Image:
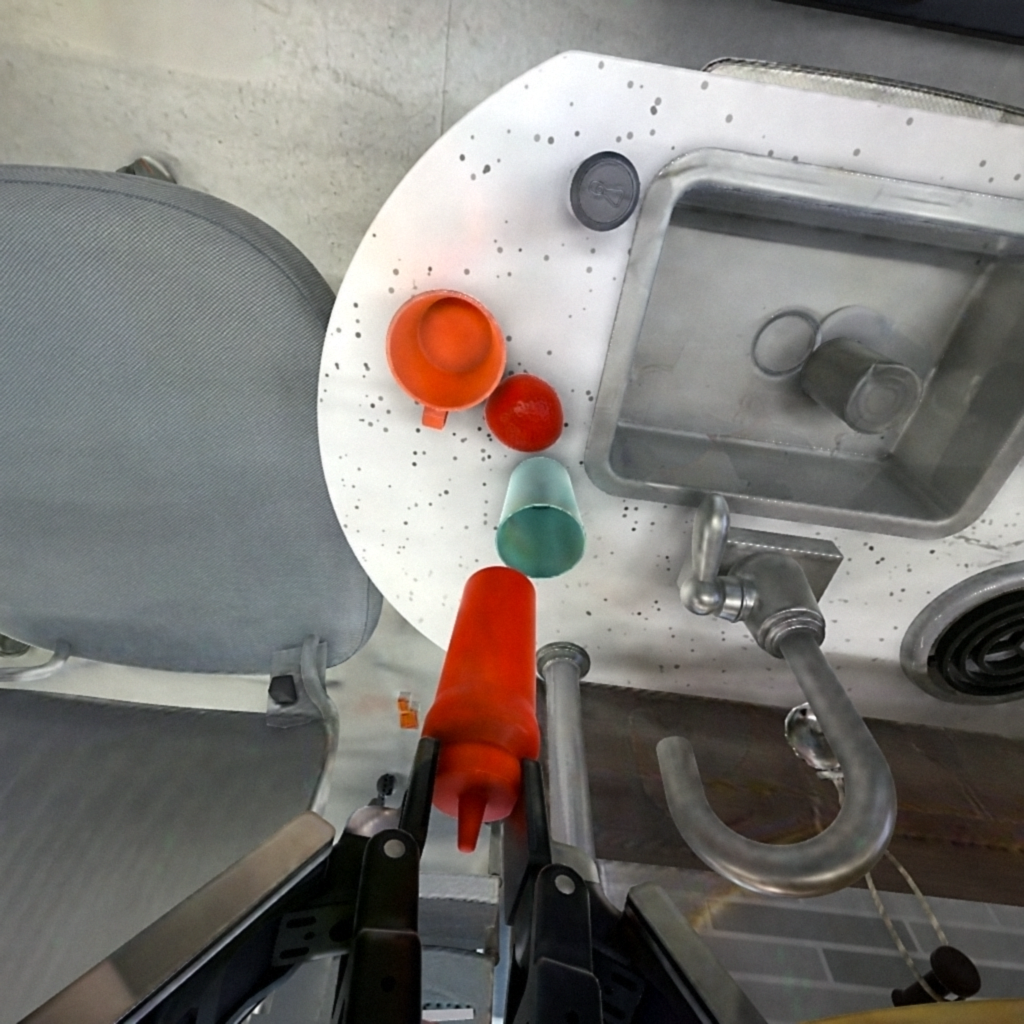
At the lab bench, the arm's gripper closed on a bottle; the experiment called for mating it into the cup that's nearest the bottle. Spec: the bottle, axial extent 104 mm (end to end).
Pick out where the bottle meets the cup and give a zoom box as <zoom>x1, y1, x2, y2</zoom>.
<zoom>210, 370, 780, 940</zoom>
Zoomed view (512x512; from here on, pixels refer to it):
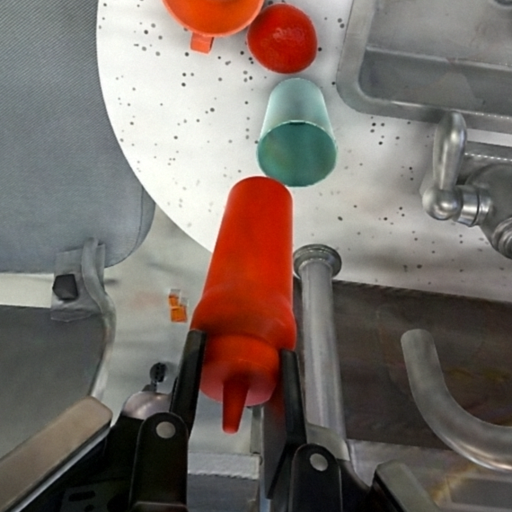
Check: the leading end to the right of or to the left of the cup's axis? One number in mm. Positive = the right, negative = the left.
-18
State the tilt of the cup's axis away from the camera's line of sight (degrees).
34
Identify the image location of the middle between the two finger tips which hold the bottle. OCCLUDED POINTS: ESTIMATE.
(237, 362)
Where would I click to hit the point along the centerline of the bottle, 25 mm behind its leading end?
(255, 238)
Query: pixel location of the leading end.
(260, 200)
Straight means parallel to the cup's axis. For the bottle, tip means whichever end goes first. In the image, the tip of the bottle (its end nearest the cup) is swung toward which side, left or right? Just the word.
right
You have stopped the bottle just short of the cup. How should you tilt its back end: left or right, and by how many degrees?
Right, 2°
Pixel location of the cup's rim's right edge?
(336, 157)
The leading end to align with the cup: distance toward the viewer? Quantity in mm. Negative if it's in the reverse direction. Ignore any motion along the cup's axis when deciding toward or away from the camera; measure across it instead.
-12
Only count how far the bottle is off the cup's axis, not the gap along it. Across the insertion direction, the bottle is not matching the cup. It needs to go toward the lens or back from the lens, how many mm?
Back from the lens, 12 mm.
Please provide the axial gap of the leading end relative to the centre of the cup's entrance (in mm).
56
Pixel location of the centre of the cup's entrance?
(297, 155)
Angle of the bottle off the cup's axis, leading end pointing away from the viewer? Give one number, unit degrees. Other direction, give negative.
-1
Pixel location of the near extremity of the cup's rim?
(298, 122)
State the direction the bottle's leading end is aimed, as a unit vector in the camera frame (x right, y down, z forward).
[0.07, -0.53, 0.85]
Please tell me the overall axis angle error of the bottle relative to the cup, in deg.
2
